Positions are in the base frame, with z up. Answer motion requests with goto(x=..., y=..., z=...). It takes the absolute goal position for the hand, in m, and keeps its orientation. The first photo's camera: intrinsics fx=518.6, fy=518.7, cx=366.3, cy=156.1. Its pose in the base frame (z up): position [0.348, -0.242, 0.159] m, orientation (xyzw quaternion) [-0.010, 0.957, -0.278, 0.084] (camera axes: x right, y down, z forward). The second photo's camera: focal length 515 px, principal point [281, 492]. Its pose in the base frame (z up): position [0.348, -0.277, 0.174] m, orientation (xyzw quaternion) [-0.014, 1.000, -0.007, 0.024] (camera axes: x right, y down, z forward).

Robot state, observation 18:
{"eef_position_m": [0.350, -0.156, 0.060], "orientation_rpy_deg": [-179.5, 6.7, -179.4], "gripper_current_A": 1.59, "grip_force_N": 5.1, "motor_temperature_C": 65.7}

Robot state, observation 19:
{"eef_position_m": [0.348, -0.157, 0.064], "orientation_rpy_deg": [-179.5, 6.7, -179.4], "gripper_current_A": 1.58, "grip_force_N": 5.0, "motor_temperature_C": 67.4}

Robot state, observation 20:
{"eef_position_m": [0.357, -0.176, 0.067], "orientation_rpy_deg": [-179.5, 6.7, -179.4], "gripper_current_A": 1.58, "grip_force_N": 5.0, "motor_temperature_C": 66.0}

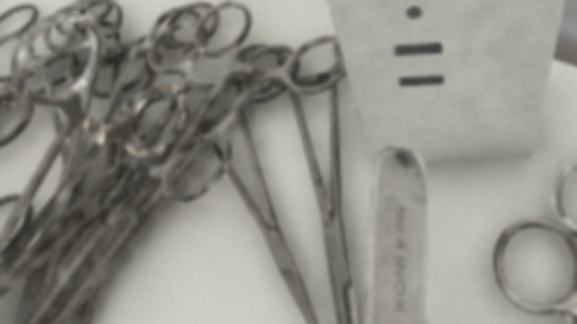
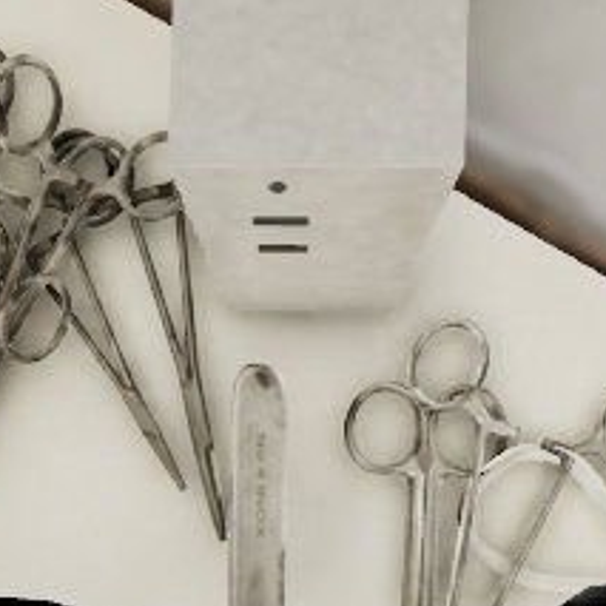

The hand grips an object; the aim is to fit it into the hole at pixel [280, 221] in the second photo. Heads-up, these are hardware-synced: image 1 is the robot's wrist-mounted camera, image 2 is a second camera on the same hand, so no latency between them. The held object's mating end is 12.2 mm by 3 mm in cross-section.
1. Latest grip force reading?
5.0 N
